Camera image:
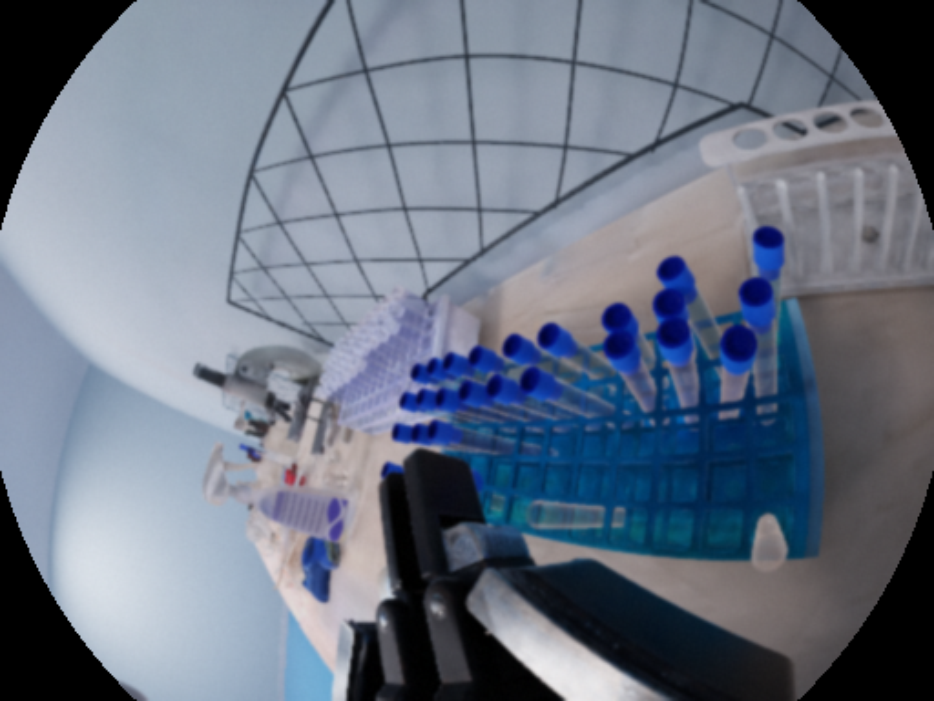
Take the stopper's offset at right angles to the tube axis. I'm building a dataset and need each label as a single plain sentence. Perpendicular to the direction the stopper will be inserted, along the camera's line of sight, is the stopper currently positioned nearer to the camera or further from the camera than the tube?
It is positioned further from the camera.

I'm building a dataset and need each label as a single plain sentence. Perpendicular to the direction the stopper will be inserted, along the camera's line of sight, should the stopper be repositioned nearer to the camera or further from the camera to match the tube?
It should be repositioned nearer to the camera.

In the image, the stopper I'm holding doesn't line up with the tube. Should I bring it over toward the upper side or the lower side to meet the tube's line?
lower

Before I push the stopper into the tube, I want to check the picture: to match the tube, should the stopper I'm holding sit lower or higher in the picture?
lower
